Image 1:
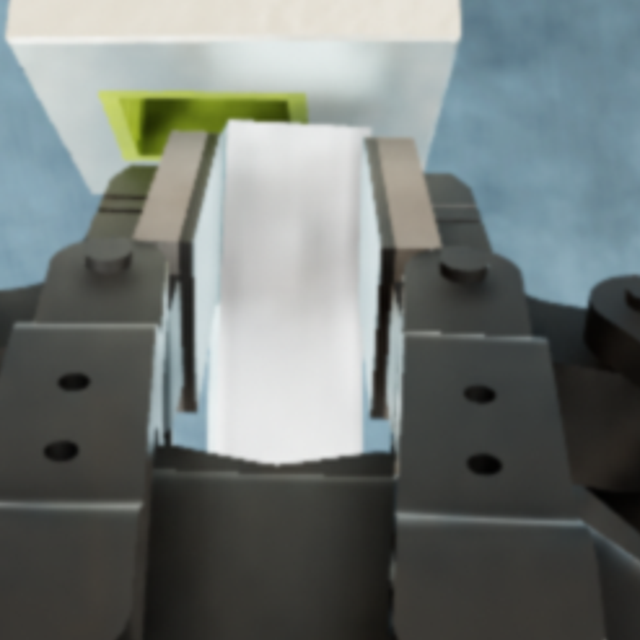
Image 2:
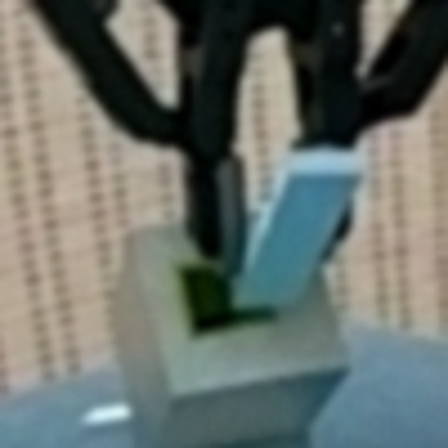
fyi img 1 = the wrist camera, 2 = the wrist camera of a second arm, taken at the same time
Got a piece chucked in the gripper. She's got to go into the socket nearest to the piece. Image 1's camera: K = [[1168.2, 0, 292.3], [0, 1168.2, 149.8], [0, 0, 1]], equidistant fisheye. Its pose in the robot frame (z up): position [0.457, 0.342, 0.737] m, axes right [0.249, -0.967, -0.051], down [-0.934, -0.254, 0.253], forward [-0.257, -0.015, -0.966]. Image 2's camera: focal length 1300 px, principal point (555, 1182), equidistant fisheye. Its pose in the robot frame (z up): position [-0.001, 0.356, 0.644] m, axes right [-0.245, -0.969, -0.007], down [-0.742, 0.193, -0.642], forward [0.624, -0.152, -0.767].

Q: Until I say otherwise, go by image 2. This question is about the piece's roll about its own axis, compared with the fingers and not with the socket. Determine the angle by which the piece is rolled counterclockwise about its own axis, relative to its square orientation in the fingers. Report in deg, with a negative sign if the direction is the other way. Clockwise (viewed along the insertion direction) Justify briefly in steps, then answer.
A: Across its leading end, its midline runs from (230, 281) to (294, 281)
Square in the fingers, that would run from (231, 285) to (294, 277)
So it's rolled about 9° clockwise
=> -9
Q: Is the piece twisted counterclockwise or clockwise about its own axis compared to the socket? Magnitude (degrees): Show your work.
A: Across its leading end, its midline runs from (230, 281) to (294, 281)
Matched to the socket, that would run from (231, 286) to (293, 277)
So it's rolled about 9° clockwise
=> Clockwise, 9°
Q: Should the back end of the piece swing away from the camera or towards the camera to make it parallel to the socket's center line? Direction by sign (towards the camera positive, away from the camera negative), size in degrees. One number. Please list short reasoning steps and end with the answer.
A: If it were straight, the piece would be seen about 30° from end-on
It's seen about 31° from end-on
Its back end leans 31 - 30 = 1° away from the camera, so its leading end points towards the camera
=> 1
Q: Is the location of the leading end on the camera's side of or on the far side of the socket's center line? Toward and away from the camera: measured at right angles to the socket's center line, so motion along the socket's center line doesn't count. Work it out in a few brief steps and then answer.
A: Image 2: leading end at (262, 281), socket at (225, 295)
Image 1: leading end at (289, 139), socket at (209, 129)
Let g be the gap along the axis, d the offset away from image 2's camera, and s the offset to the right in image 2
s ≈ 8.7 mm
In image 2 it looks 7.9 mm out along the axis: 0.49 g + 0.87 d - 0.02 s = 7.9
In image 1 it looks 1.0 mm out along the axis: 0.93 g - 0.31 d + 0.17 s = 1.0
Solving: g = 2.2 mm, d = 8.1 mm
=> Far side
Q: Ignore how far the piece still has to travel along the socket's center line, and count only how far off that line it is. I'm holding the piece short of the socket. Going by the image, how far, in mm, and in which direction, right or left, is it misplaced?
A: 8.7 mm, right
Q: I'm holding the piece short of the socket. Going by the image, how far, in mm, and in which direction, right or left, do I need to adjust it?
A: 8.7 mm, left
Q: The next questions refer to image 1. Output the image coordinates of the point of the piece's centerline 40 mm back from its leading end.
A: (289, 419)
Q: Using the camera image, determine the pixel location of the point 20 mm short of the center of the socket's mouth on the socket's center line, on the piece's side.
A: (205, 263)
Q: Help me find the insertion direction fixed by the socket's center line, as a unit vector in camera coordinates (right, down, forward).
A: [0.00, -0.94, 0.34]
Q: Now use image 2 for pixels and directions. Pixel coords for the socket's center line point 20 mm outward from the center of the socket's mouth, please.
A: (238, 265)
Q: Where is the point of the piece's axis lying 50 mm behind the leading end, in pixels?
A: (304, 199)
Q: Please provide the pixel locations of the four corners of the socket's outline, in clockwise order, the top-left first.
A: (178, 269), (254, 257), (271, 321), (195, 334)
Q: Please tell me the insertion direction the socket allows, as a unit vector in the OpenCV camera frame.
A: [-0.41, -0.18, 0.89]
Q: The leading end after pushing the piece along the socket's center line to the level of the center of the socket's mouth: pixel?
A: (261, 284)
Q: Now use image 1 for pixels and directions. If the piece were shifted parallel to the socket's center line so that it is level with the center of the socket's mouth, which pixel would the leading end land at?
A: (289, 124)
